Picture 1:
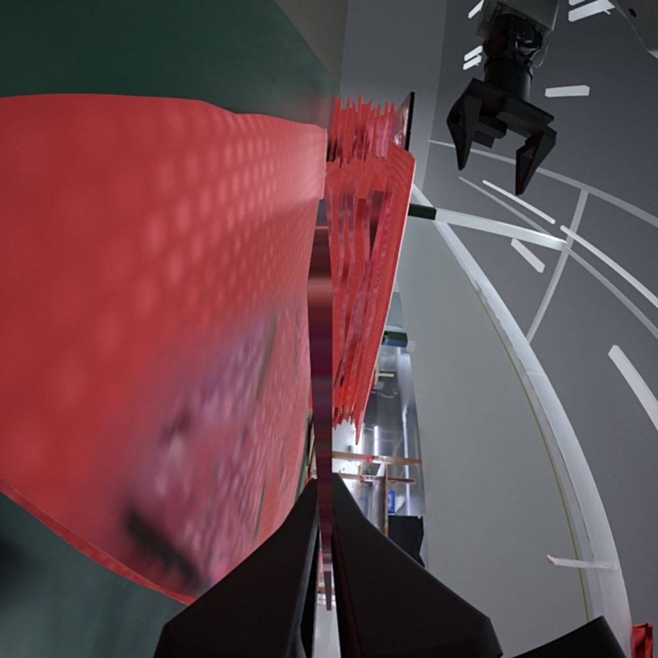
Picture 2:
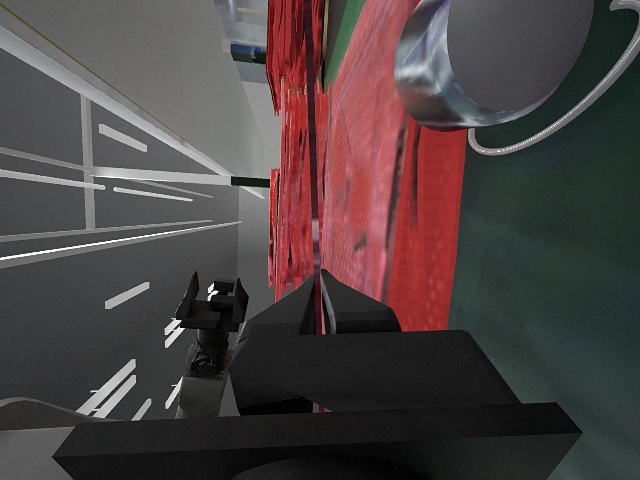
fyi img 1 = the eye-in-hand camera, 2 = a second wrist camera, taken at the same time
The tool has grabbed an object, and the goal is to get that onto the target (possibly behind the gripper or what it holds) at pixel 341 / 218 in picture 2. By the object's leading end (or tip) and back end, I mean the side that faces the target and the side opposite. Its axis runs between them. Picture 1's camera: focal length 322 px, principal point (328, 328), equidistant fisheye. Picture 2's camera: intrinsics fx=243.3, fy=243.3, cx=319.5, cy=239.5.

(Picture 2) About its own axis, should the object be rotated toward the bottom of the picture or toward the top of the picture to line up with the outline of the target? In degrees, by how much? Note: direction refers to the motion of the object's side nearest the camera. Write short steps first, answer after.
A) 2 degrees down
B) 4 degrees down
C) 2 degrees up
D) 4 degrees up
Across its leading end, its midline runs from (312, 39) to (322, 339)
Matched to the target, that would run from (312, 47) to (322, 345)
So it's rolled about 4° toward the bottom of the picture
So: D
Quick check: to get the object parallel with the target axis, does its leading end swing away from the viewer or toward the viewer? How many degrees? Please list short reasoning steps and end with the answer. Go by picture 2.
If it were straight, the object would be seen about 83° from end-on
It's seen about 90° from end-on
Its back end leans 90 - 83 = 7° away from the viewer, so its leading end points toward the viewer
So: Away, 7 degrees
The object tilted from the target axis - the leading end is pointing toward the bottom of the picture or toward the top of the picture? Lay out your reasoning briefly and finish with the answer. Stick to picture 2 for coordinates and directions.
Leading end at (317, 206)
10 mm back along its center line: (305, 207)
If it were straight, that would be at (305, 205)
The difference has a component of 1.0 px toward the bottom of the picture
At about 1.21 px/mm, that's 1.0 / 1.21 = 0.8 mm
Its back end leans asin(0.8 / 10) = 5° that way, so its leading end points toward the top of the picture
So: Up
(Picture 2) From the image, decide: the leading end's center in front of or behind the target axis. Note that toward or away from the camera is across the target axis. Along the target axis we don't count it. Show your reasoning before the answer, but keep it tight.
Picture 2: leading end at (317, 206), target at (341, 218)
Picture 1: leading end at (322, 436), target at (286, 425)
Let g be the gap along the axis, d the offset away from picture 2's camera, and s the offset downward in picture 2
s ≈ -8.8 mm
In picture 2 it looks 20.1 mm out along the axis: 0.98 g + 0.22 d = 20.1
In picture 1 it looks 3.4 mm across the axis (down is positive): -0.8 d - 0.6 s = 3.4
Solving: g = 20.0 mm, d = 2.4 mm
So: Behind
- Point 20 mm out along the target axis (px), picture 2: (317, 217)
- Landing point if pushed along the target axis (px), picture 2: (341, 208)
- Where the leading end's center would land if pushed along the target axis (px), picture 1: (287, 431)
